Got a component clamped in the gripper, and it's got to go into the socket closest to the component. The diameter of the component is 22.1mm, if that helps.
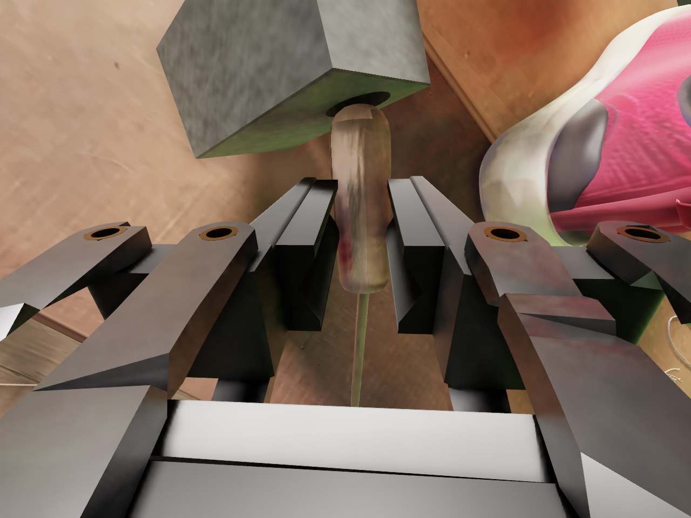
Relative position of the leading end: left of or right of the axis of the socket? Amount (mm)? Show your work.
Leading end at [358, 105], socket at [357, 105]
Gap along the axis ≈ 1.0 mm
Pushed straight in, it lands at [358, 102]
Its miss has a component of 1.0 px right
Scale that way ≈ 2.84 px/mm
Offset = 1.0 / 2.84 = 0.4 mm
Answer: 0.4 mm right

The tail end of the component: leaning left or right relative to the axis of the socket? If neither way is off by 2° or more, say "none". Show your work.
Leading end at [358, 105]
50 mm back along its center line: [362, 244]
If it were straight, that would be at [389, 241]
The difference has a component of 26.6 px left
At about 2.56 px/mm, that's 26.6 / 2.56 = 10.4 mm
Its tail end leans asin(10.4 / 50) = 12° that way, so its leading end points right
Answer: left
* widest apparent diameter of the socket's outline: 68 px
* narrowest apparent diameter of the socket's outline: 16 px
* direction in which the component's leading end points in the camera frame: [-0.04, -0.97, -0.25]
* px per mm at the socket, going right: 2.8
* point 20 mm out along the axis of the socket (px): [370, 161]
